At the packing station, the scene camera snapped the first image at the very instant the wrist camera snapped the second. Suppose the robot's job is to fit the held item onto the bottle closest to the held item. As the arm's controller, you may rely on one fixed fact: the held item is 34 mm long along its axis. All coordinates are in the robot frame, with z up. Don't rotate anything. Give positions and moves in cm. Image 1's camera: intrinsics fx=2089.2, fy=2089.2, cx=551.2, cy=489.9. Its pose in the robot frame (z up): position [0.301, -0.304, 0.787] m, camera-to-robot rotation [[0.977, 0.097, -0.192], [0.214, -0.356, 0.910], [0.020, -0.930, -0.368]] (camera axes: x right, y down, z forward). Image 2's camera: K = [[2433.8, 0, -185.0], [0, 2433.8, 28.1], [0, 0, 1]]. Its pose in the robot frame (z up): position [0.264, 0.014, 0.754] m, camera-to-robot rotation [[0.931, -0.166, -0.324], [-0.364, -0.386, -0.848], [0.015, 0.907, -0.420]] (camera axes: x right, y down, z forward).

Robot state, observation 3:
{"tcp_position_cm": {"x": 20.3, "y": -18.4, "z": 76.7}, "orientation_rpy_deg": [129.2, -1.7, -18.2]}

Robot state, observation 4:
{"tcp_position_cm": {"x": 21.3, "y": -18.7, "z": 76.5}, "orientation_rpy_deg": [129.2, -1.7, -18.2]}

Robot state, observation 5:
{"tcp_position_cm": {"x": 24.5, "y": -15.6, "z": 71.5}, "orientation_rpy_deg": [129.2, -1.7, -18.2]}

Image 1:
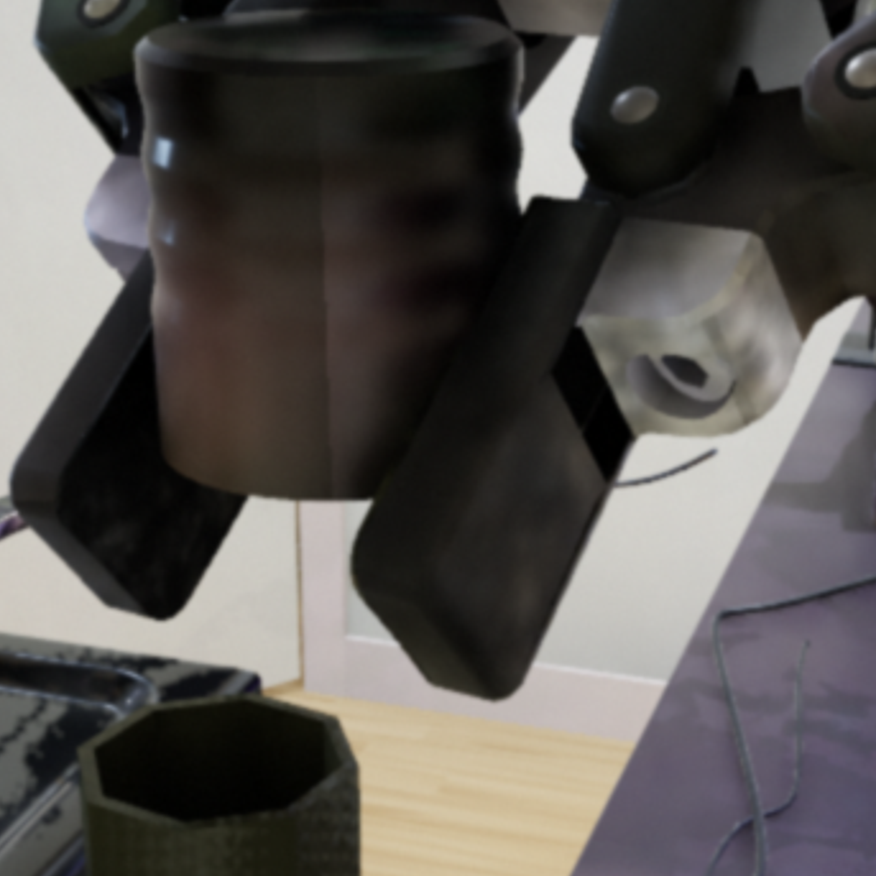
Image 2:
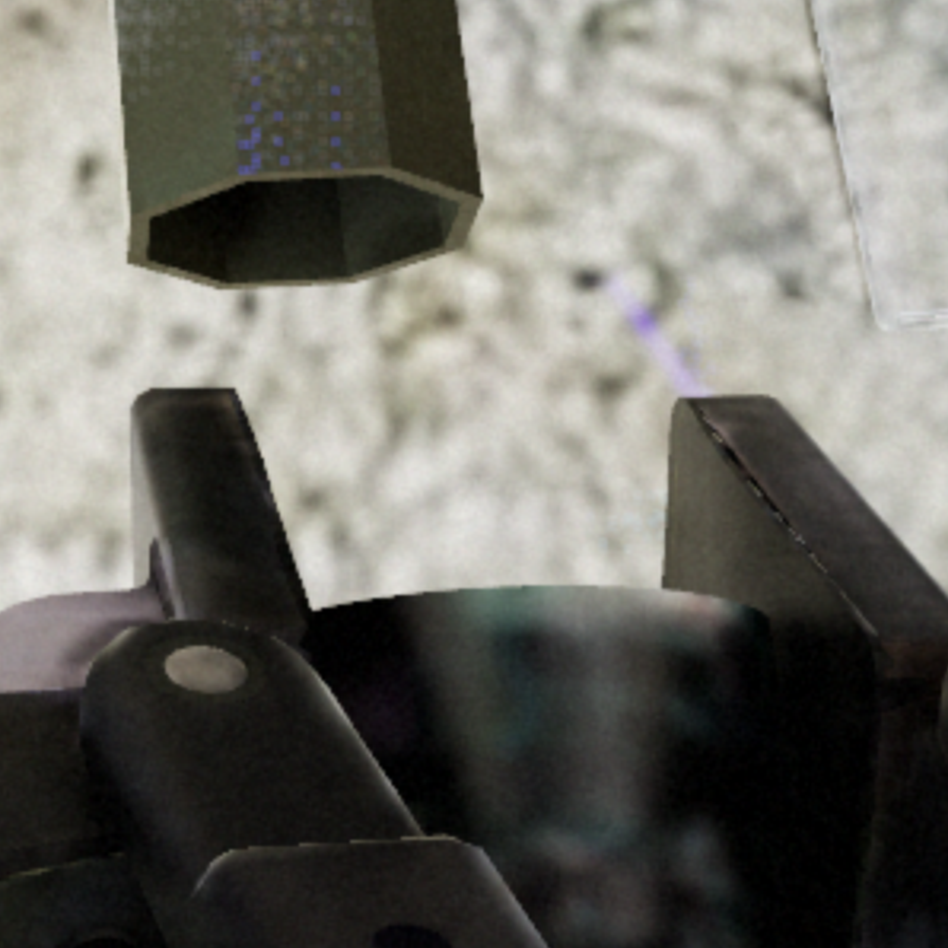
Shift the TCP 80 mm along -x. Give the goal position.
{"x": 16.5, "y": -15.6, "z": 71.5}

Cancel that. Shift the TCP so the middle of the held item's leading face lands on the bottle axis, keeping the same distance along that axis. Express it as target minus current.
{"x": -1.1, "y": -0.5, "z": 0.0}
